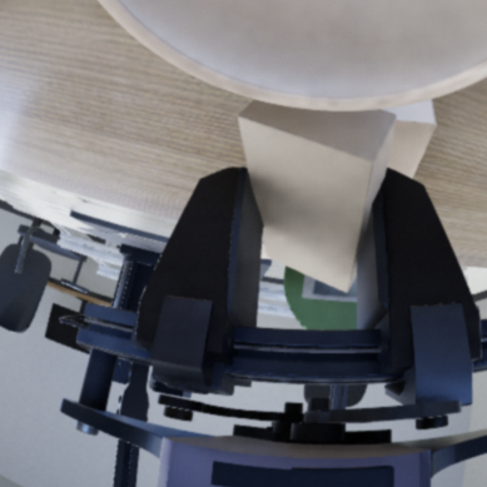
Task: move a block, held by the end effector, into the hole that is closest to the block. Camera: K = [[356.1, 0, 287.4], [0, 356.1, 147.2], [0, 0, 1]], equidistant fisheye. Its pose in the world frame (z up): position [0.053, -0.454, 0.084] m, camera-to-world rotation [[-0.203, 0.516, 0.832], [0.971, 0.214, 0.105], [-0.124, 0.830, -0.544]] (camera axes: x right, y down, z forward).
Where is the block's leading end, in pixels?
[316, 257]
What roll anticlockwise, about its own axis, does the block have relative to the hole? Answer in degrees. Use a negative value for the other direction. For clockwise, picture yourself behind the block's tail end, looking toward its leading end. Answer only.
-21
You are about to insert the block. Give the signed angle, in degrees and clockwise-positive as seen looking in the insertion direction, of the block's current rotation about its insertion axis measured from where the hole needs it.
+21°
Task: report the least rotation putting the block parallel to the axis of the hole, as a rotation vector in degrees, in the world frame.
[-3, 11, 0]
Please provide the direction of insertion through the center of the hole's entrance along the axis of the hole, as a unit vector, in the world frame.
[0.96, 0.29, 0.00]
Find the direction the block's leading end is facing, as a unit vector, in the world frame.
[0.94, 0.29, 0.20]
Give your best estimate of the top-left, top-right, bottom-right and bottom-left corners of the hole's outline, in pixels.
[315, 257], [386, 261], [385, 298], [311, 294]
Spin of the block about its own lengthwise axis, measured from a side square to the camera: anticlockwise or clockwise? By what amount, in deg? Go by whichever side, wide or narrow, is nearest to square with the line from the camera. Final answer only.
27 deg clockwise
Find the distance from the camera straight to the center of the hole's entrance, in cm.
15.4 cm
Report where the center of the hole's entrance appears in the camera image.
[349, 278]
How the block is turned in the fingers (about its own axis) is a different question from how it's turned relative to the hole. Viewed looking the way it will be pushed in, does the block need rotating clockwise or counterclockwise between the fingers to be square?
counterclockwise
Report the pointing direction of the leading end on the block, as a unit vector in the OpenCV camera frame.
[0.06, 0.71, 0.70]
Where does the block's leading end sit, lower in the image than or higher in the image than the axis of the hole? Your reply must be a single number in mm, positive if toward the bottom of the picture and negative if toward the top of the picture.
0
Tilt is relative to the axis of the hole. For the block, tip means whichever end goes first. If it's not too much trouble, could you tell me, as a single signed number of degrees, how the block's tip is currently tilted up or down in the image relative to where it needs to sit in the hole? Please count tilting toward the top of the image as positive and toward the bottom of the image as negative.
-12°
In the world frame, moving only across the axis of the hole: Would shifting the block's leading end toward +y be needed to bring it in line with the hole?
yes
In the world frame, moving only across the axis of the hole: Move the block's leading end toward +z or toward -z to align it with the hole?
-z
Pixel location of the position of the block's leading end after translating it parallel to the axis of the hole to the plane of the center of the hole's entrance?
[317, 280]
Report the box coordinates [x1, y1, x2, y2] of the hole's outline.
[311, 257, 386, 298]
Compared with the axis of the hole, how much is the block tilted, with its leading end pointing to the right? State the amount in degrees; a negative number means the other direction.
-1
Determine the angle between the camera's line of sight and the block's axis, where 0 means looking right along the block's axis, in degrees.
28
